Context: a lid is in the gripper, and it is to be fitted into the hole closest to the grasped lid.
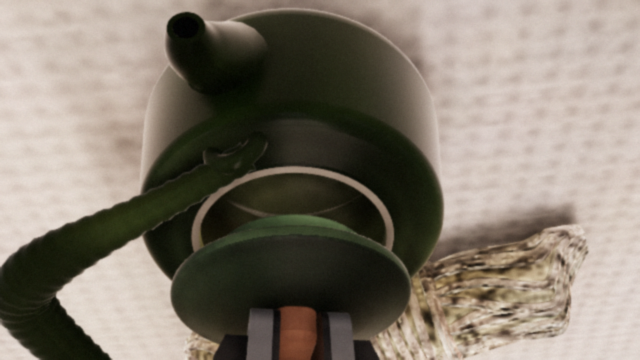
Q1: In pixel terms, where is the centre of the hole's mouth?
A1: (293, 244)

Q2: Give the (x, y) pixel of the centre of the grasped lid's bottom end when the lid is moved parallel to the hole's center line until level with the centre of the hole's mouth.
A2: (292, 246)

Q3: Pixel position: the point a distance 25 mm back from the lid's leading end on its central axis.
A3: (293, 349)

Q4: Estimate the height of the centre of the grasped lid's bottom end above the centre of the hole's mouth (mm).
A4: 5.6 mm

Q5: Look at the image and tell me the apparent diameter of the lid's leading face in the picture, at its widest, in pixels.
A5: 154 px

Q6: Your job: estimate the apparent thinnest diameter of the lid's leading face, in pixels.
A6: 86 px

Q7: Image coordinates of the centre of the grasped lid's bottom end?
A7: (292, 261)

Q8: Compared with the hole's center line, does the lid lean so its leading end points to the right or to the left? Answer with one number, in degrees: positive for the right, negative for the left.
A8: -0.3

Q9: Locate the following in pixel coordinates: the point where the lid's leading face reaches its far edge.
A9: (292, 300)

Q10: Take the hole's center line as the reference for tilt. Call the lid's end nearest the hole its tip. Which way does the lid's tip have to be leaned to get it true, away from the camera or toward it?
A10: Away

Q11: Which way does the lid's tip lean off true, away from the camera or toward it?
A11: Toward

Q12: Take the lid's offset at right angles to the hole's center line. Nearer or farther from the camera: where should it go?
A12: nearer

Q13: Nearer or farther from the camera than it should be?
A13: farther
